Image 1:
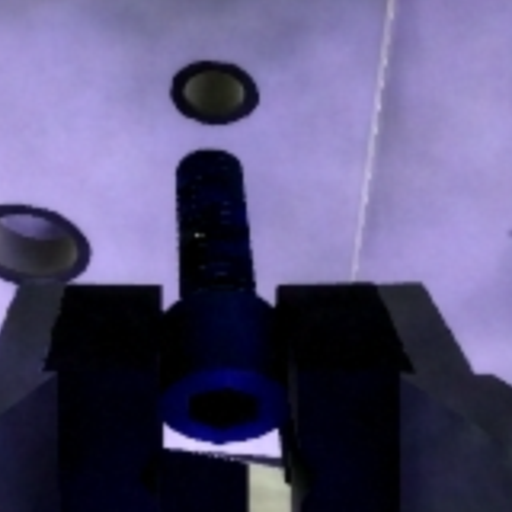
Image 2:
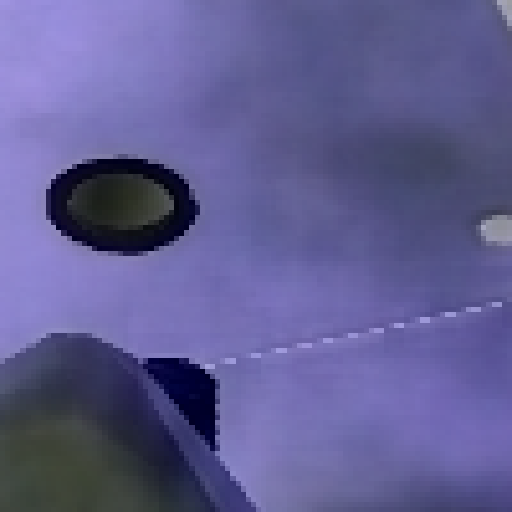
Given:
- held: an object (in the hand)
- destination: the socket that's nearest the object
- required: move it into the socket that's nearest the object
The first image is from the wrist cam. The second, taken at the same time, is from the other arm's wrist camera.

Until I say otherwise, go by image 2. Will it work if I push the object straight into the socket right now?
No. Swing the object's tail end 4 deg towards the camera, pivoting on its leading end. Move the object 4.7 mm left and 2.3 mm away from the camera. Then slide it straight in.
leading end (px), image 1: [208, 168]
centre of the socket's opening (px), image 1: [214, 93]
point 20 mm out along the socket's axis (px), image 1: [209, 209]
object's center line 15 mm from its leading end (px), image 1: [215, 280]
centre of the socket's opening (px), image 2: [121, 205]
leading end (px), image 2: [167, 382]
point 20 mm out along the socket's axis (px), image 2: [105, 417]
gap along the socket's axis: 18.1 mm
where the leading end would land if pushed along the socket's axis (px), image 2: [178, 191]
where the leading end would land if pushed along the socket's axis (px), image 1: [212, 66]
